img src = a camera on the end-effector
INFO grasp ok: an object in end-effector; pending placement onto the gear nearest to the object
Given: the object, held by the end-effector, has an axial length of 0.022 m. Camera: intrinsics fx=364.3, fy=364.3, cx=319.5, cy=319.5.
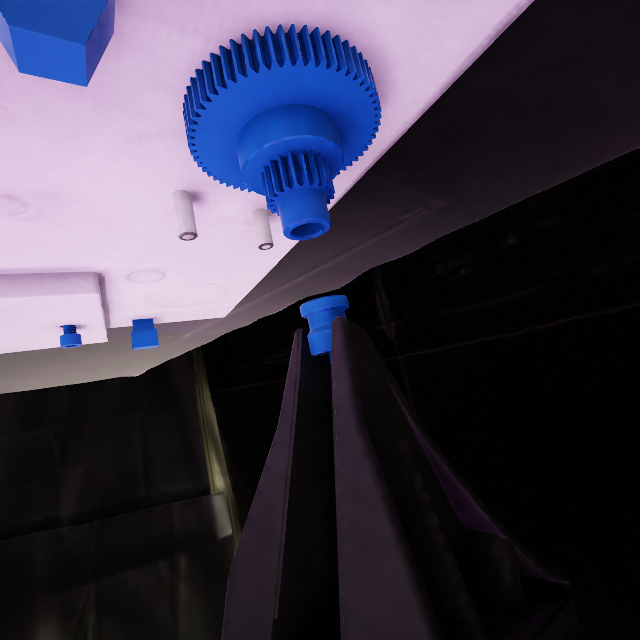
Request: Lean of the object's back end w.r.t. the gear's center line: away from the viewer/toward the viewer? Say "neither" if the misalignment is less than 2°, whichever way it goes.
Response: neither
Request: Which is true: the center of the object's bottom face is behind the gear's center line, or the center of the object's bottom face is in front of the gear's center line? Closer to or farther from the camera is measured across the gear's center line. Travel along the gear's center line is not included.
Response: in front
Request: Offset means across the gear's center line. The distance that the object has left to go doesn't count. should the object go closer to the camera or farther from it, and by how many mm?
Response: farther from the camera, 1.7 mm
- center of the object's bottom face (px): [323, 301]
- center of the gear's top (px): [307, 230]
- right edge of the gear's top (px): [331, 225]
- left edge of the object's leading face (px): [299, 306]
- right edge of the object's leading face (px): [347, 296]
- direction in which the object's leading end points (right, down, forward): [-0.21, -0.97, 0.14]
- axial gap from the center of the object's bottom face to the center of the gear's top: 23.4 mm
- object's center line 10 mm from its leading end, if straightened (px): [330, 334]
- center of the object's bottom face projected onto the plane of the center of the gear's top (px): [307, 228]
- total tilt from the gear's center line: 1.0°
